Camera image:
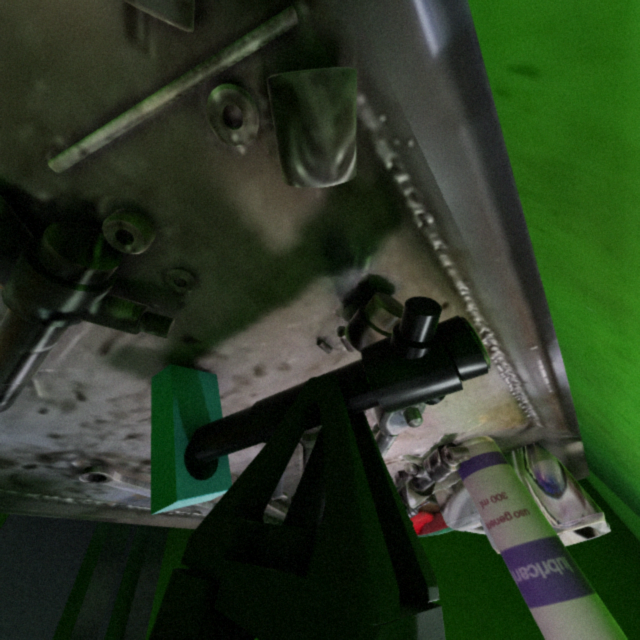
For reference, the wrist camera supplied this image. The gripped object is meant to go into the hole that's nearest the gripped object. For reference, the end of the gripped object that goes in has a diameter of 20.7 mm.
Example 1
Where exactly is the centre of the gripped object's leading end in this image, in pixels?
(204,443)
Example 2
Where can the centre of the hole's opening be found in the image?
(202,457)
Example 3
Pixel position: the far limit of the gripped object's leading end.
(216,436)
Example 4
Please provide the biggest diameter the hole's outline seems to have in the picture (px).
43 px
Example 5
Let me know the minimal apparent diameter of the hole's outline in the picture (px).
34 px
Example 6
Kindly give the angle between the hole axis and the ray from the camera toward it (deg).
42°
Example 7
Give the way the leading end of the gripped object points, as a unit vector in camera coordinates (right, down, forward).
[-0.86, 0.41, 0.31]
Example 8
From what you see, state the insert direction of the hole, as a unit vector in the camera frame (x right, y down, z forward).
[-0.81, 0.52, 0.27]
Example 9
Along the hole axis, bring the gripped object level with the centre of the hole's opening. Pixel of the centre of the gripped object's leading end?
(202,444)
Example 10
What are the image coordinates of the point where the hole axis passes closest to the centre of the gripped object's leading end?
(204,456)
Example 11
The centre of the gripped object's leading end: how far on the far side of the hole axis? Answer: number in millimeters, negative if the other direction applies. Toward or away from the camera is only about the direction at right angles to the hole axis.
3.8
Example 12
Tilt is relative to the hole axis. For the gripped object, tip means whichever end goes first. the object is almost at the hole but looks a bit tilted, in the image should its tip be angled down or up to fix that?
its tip should be angled down.
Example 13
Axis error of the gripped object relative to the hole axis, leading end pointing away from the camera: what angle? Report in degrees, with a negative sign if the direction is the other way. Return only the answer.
1
